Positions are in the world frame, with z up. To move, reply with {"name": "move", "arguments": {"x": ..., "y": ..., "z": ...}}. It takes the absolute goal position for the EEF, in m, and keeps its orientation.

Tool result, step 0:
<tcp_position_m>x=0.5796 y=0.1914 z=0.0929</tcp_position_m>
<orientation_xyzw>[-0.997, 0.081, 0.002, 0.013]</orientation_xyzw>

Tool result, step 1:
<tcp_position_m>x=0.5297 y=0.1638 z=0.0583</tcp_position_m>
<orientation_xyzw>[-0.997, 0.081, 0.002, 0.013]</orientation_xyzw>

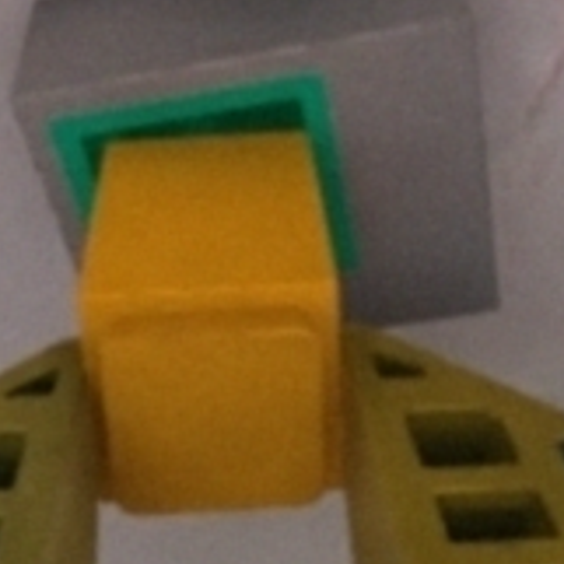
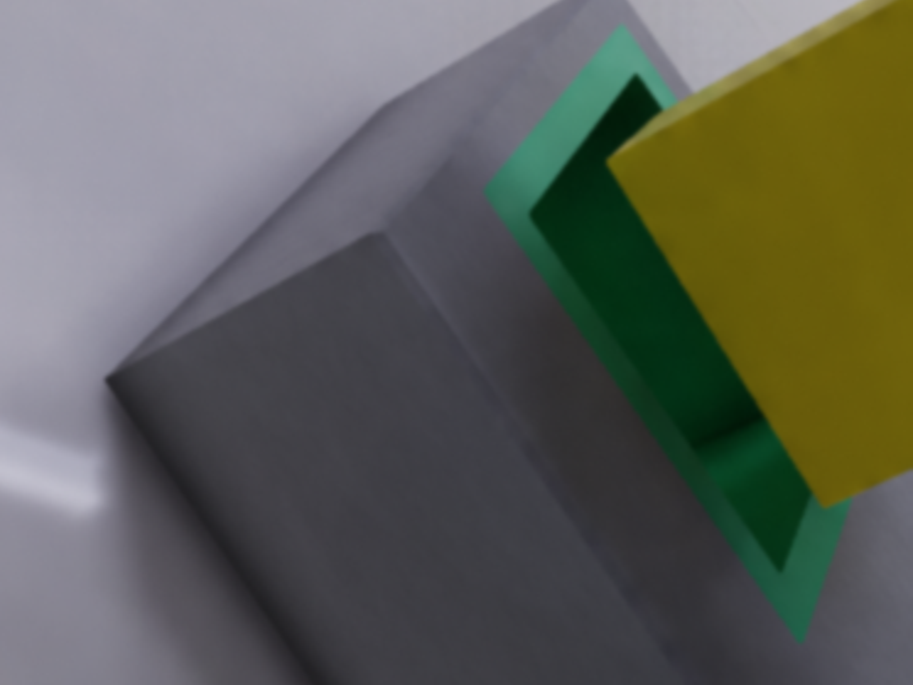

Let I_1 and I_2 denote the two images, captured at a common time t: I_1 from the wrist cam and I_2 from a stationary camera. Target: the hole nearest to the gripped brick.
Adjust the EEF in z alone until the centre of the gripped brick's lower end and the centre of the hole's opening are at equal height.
{"name": "move", "arguments": {"x": 0.5297, "y": 0.1638, "z": 0.0546}}
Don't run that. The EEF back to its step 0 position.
{"name": "move", "arguments": {"x": 0.5796, "y": 0.1914, "z": 0.0929}}
